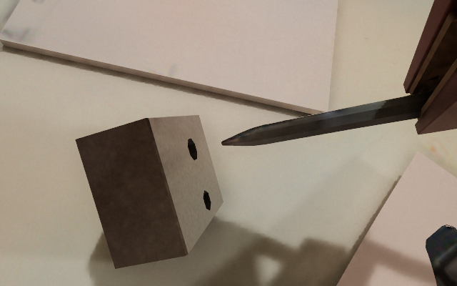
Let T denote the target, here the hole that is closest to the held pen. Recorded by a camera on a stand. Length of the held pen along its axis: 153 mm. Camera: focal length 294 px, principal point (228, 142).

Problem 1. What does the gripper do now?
Swing the held pen's rear end 3° toward the top of the picture and 10° to the far side, pivoting on its leading end. Shift the held pen 0.8 mm toward the top of the picture and 2.7 mm to the near side. Then guide it straight in.
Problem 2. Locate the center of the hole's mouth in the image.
(192, 149)
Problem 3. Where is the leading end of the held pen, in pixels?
(221, 143)
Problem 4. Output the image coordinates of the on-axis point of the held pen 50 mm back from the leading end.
(356, 115)
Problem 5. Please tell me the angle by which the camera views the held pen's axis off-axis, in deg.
66°
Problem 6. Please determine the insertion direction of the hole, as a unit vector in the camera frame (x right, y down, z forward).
[-0.94, 0.25, 0.21]
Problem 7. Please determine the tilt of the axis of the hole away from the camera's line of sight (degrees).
71°
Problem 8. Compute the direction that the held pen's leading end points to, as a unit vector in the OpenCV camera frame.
[-0.90, 0.19, 0.39]
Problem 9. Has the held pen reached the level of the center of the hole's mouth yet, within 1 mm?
no
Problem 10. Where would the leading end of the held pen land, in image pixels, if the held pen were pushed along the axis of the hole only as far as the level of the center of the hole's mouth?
(195, 150)
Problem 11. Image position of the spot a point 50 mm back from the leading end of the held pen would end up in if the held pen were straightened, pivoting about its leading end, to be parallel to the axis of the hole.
(351, 108)
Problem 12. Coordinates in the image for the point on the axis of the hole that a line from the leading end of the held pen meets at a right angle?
(219, 142)
